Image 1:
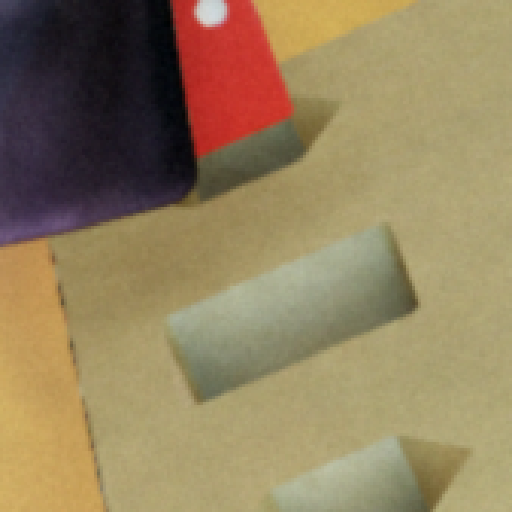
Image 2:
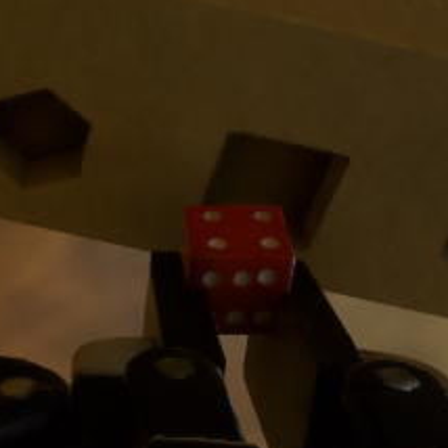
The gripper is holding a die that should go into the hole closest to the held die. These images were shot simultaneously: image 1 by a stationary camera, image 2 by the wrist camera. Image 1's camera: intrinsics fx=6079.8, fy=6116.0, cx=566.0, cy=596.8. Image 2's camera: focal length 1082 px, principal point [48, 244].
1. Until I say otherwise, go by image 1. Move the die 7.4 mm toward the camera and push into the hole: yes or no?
No. Swing the die's rear end 4° left and 5° away from the camera, pivoting on its leading end. Roll it 12° clockwise, as seen from its rear end. Then make that move, and slide it straight in.
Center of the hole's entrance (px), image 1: [286, 314]
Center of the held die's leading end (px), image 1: [185, 124]
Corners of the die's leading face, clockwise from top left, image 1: [74, 131], [236, 57], [298, 116], [132, 193]
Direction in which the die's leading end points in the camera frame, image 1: [0.29, 0.82, 0.49]
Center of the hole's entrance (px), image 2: [269, 192]
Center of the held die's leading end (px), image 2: [227, 242]
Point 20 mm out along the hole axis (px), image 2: [278, 266]
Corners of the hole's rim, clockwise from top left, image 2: [226, 128], [352, 156], [310, 252], [192, 226]
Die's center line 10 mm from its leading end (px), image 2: [236, 279]
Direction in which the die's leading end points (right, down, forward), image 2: [0.00, -0.54, 0.84]
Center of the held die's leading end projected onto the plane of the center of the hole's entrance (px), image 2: [224, 189]
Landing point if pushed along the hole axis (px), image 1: [261, 289]
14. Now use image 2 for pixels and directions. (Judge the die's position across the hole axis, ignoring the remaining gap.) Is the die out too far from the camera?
No
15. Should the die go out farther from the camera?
Yes
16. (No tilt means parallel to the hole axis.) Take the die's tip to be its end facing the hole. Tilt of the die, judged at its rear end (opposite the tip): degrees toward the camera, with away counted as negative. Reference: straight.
2°
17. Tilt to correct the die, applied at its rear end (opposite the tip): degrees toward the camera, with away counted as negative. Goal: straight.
-2°
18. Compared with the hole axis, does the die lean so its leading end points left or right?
Left
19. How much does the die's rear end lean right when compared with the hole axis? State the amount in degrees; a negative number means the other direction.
6
